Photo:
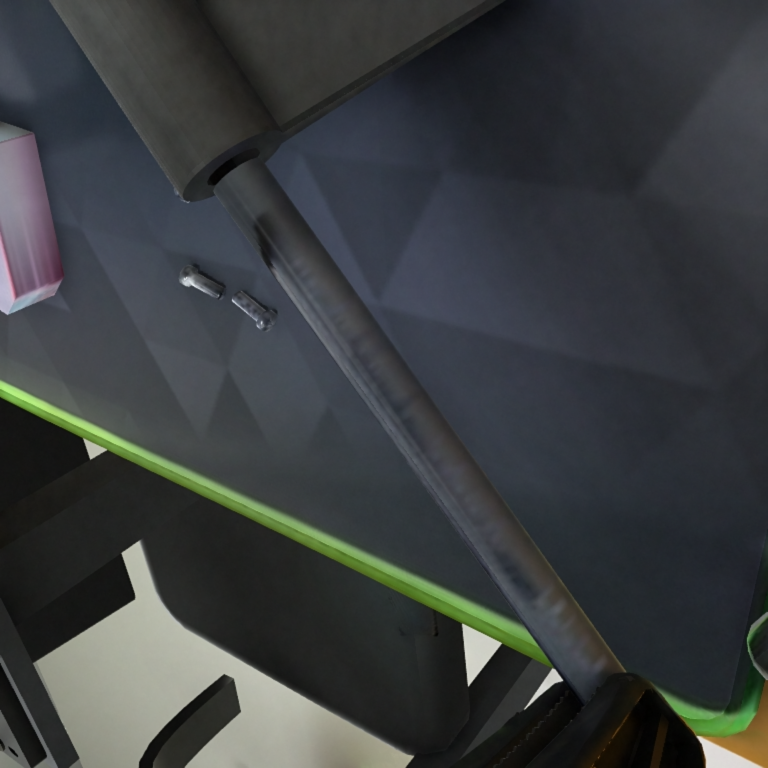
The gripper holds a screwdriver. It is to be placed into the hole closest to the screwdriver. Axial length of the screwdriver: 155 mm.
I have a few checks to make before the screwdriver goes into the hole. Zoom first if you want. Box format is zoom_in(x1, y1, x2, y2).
zoom_in(160, 110, 410, 360)
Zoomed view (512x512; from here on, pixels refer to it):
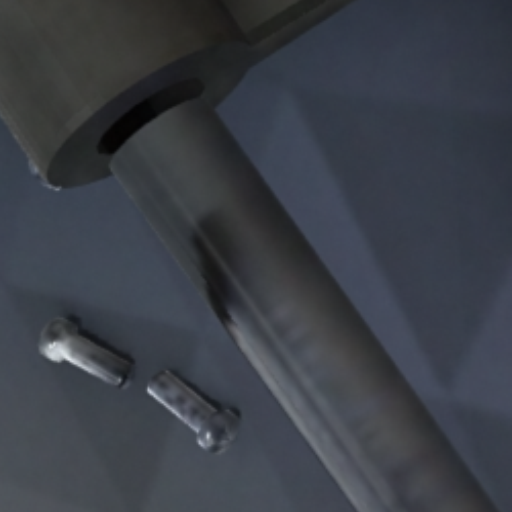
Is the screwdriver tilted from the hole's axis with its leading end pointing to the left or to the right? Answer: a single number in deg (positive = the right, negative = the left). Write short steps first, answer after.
Leading end at (158, 134)
20 mm back along its center line: (354, 407)
If it were straight, that would be at (344, 413)
The difference has a component of 11.9 px to the right
At about 16.58 px/mm, that's 11.9 / 16.58 = 0.7 mm
Its rear end leans asin(0.7 / 20) = 2° that way, so its leading end points to the left
=> -2
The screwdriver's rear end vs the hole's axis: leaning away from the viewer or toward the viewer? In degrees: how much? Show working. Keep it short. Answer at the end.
Leading end at (158, 134)
20 mm back along its center line: (354, 407)
If it were straight, that would be at (344, 413)
The difference has a component of 0.2 px away from the viewer
At about 1.19 px/mm, that's 0.2 / 1.19 = 0.2 mm
Its rear end leans asin(0.2 / 20) = 1° that way, so its leading end points toward the viewer
=> 1 deg away
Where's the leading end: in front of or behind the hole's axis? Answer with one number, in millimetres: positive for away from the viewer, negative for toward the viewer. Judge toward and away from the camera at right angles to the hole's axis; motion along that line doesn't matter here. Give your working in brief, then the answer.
Leading end at (158, 134), hole at (151, 117)
Gap along the axis ≈ 2.4 mm
Pushed straight in, it lands at (136, 100)
Its miss has a component of 22.1 px toward the viewer
Scale that way ≈ 4.74 px/mm
Offset = 22.1 / 4.74 = 4.7 mm
=> -4.7
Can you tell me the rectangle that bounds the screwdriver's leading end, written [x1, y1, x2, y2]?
[109, 97, 207, 170]
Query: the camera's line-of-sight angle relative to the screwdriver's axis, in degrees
75
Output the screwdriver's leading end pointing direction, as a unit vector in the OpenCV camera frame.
[-0.58, -0.81, -0.05]
